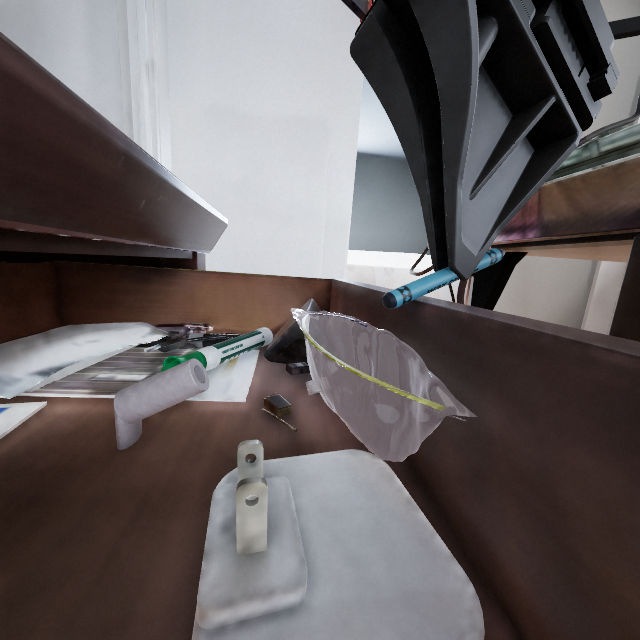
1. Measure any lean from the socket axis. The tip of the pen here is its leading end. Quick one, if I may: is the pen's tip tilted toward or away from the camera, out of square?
Toward
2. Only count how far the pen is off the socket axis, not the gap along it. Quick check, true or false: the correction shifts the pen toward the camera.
False
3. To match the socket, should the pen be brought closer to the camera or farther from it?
Farther
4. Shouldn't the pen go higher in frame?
Yes
